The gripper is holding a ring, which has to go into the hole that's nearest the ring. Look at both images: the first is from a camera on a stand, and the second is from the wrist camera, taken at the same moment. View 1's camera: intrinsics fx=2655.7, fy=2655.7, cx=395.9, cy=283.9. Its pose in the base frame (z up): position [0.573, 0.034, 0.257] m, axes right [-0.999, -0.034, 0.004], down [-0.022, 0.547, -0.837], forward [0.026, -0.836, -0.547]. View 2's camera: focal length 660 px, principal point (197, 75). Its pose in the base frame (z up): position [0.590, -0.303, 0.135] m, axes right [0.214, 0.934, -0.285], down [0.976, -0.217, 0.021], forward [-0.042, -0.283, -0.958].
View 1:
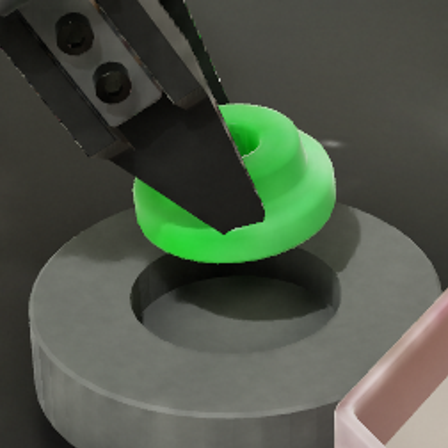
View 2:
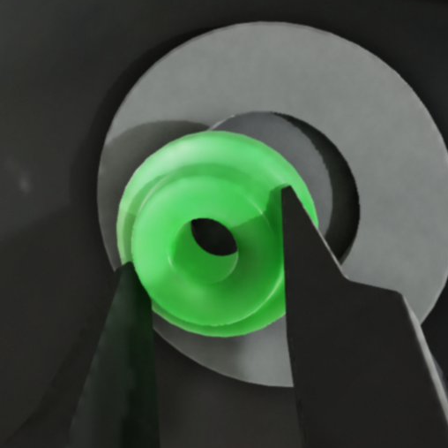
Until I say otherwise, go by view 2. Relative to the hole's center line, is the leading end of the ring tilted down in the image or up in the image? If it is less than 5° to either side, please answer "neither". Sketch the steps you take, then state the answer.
Leading end at (219, 226)
10 mm back along its center line: (207, 246)
If it were straight, that would be at (203, 242)
The difference has a component of 3.3 px down in the image
At about 6.49 px/mm, that's 3.3 / 6.49 = 0.5 mm
Its tail end leans asin(0.5 / 10) = 3° that way, so its leading end points up in the image
Answer: neither
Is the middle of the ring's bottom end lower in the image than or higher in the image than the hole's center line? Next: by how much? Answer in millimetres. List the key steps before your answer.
Leading end at (219, 226), hole at (263, 205)
Gap along the axis ≈ 14.0 mm
Pushed straight in, it lands at (238, 209)
Its miss has a component of 5.5 px down in the image
Scale that way ≈ 5.32 px/mm
Offset = 5.5 / 5.32 = 1.0 mm
Answer: 1.0 mm lower
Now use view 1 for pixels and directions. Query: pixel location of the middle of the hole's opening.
(236, 294)
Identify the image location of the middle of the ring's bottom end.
(236, 206)
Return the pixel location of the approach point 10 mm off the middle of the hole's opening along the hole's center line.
(234, 242)
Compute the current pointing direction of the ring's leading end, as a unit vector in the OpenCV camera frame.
[0.06, 0.80, 0.59]
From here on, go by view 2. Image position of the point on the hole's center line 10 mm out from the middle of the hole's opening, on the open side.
(252, 217)
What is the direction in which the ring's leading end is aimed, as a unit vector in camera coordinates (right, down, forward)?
[0.22, -0.07, 0.97]
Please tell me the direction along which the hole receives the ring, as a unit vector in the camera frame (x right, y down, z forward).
[0.29, -0.02, 0.96]
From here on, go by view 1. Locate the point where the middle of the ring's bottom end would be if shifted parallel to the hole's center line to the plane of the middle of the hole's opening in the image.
(238, 278)
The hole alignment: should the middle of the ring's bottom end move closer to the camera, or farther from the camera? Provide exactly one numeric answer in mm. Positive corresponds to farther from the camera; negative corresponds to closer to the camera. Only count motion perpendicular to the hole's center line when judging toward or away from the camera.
-4.8
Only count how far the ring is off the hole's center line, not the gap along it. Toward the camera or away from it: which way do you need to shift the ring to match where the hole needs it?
Toward
